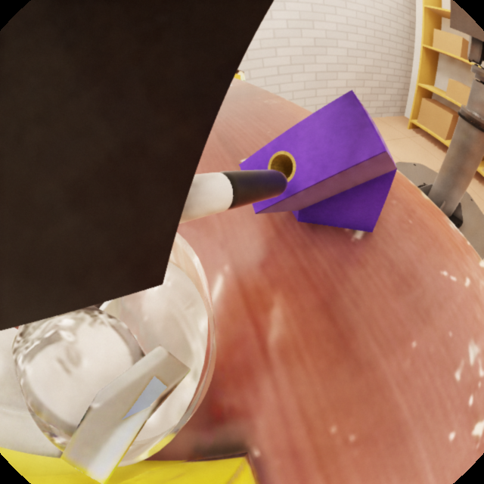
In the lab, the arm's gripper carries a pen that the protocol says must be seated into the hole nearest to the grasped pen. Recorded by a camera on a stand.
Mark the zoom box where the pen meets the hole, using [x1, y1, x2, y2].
[190, 120, 350, 280]
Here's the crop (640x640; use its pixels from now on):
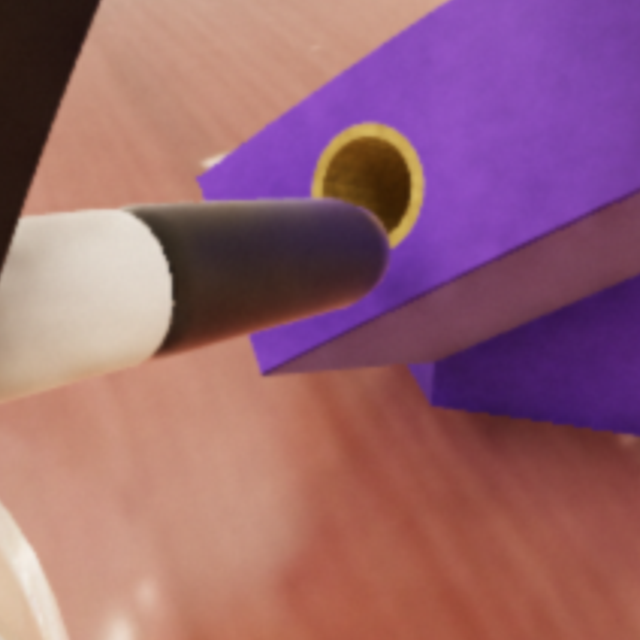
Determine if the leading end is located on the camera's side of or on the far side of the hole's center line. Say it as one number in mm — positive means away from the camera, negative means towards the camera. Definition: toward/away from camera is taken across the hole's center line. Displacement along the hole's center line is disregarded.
-5.1
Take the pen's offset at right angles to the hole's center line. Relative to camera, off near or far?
Near
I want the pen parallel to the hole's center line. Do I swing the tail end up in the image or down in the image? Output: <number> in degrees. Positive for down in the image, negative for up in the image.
-6
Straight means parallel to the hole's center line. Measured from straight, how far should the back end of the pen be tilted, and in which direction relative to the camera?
6°, away from the camera
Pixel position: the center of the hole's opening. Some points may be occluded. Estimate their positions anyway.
[365, 189]
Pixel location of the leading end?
[356, 250]
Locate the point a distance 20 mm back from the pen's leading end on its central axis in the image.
[209, 272]
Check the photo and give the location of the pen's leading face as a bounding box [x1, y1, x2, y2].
[317, 204, 397, 296]
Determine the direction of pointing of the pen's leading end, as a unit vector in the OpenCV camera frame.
[0.64, -0.29, 0.72]
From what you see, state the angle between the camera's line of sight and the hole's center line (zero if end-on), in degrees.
35
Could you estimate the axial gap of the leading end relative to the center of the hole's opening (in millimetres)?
7.2
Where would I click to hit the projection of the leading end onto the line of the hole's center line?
[319, 180]
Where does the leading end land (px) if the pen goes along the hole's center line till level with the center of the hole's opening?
[401, 254]
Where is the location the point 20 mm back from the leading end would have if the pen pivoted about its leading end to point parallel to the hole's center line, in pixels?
[190, 236]
